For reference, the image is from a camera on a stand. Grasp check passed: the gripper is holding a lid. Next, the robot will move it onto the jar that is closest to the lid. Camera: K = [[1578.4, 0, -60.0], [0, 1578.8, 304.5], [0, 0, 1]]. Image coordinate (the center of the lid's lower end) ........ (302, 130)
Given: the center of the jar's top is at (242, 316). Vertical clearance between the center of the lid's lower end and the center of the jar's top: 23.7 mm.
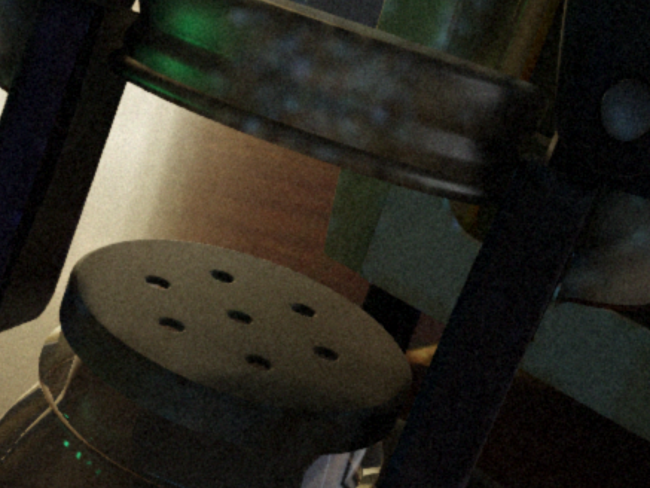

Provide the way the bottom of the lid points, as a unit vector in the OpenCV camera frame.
[-0.30, 0.92, 0.26]
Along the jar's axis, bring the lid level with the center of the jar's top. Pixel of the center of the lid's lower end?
(238, 323)
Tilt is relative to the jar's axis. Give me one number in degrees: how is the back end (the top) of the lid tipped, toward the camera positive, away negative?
-11°
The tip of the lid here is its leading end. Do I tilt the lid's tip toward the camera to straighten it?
No.
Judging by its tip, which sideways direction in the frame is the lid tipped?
Left
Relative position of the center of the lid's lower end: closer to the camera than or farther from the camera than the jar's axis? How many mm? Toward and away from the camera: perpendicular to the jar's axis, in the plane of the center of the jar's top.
Closer, 2.5 mm
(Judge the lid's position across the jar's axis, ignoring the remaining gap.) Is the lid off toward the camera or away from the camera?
toward the camera
